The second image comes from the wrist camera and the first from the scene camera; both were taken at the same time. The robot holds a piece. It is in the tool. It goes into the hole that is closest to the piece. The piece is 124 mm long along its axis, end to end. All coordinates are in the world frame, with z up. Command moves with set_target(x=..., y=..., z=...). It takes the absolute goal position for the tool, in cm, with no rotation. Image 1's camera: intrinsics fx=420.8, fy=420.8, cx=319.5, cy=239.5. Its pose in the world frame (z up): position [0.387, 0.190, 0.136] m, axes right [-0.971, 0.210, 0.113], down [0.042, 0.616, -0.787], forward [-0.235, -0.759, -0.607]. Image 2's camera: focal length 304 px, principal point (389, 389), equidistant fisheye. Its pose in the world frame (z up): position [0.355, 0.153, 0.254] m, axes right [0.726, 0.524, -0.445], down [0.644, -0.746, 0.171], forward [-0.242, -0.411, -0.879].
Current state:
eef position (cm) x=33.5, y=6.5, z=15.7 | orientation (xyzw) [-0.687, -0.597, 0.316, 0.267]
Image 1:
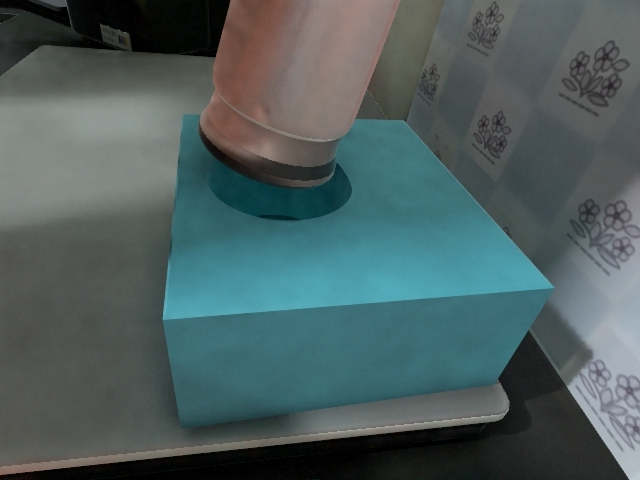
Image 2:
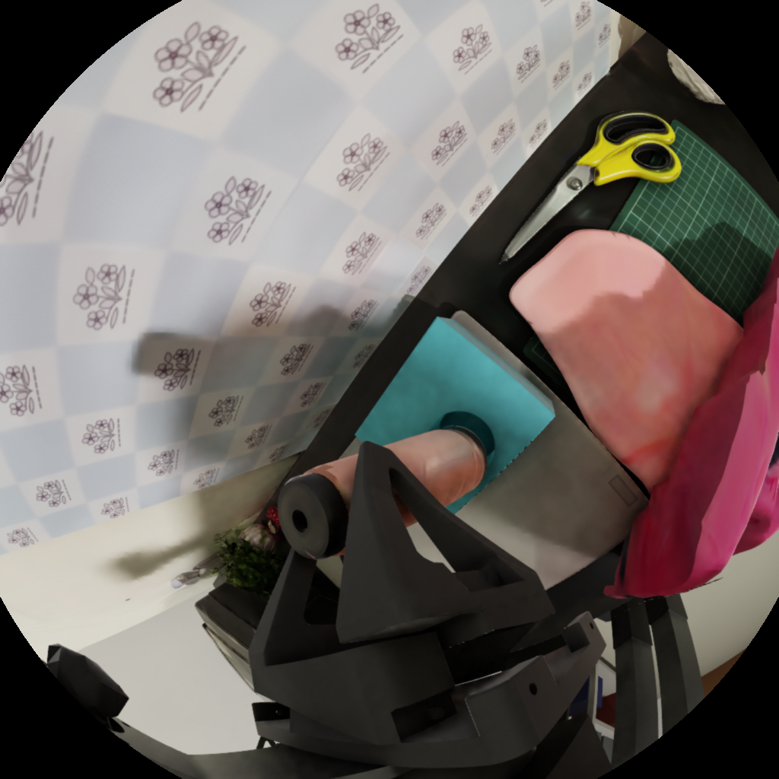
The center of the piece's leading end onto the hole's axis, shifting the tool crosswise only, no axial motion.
set_target(x=33.1, y=7.2, z=15.7)
